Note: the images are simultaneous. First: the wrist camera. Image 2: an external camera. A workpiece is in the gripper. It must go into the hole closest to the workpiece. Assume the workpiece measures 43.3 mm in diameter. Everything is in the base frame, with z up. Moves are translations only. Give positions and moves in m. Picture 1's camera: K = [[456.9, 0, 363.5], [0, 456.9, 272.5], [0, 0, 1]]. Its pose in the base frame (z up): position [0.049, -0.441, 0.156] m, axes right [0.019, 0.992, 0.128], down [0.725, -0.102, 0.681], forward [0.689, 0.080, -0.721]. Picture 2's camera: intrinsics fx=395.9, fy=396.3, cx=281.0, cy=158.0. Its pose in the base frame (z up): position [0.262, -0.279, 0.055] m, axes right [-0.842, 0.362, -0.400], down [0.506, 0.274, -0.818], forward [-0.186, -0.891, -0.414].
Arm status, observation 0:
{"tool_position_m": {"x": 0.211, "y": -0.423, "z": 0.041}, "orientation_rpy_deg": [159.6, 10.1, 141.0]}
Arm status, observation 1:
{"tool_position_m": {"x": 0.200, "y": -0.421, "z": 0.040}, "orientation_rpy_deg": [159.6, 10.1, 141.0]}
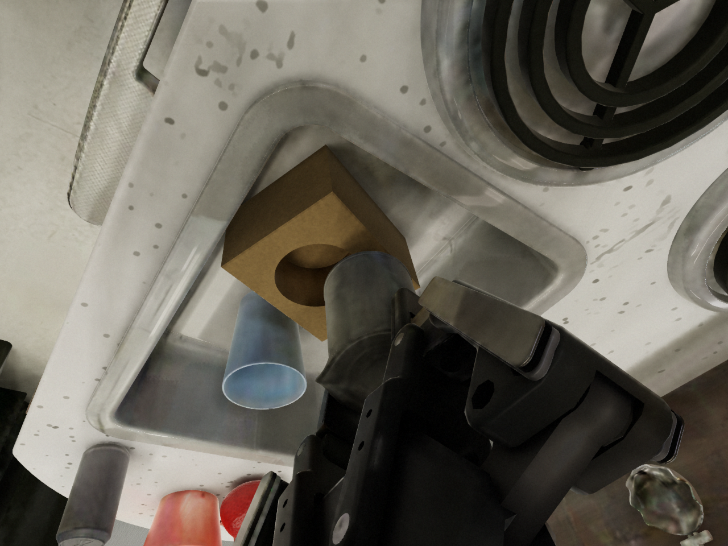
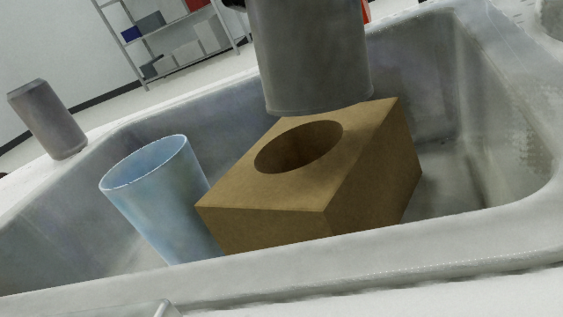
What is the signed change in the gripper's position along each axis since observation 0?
{"x": -0.011, "y": 0.002, "z": -0.001}
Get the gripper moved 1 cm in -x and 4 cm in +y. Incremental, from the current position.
{"x": -0.010, "y": 0.040, "z": 0.000}
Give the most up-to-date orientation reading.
[159.6, 10.1, 141.0]
